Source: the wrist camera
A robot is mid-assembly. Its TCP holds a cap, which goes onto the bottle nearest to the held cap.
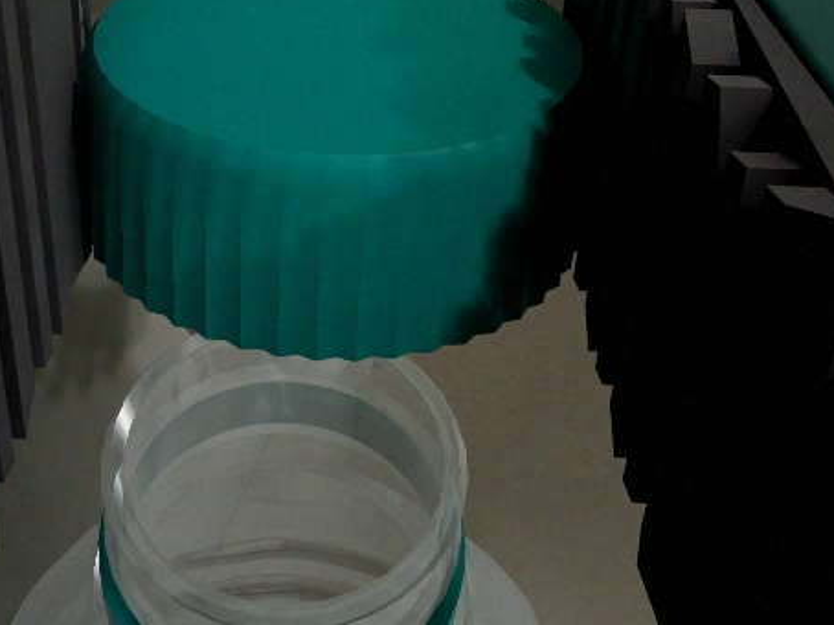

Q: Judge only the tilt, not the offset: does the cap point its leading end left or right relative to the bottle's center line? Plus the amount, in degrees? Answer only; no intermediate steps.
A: Right, 0.7°

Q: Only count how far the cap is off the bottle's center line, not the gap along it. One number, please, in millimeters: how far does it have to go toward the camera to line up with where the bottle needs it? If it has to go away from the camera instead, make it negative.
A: +2.6 mm

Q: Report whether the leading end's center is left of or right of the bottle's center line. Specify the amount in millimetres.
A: Right, 2.4 mm

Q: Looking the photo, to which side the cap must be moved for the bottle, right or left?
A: Left

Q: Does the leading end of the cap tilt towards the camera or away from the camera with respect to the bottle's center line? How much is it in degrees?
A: Towards, 10.9°

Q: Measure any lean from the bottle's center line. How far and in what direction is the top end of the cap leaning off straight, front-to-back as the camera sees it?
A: 10.9° away from the camera

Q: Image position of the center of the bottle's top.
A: (285, 448)

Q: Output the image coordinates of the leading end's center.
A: (330, 199)

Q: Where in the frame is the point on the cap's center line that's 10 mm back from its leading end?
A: (336, 61)

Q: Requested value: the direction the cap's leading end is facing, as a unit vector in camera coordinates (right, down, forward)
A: [-0.02, 0.88, 0.47]

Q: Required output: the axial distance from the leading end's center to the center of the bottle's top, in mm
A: 23.7 mm

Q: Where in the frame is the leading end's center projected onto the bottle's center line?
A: (292, 226)

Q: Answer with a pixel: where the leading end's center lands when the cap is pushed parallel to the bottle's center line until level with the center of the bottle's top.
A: (317, 420)
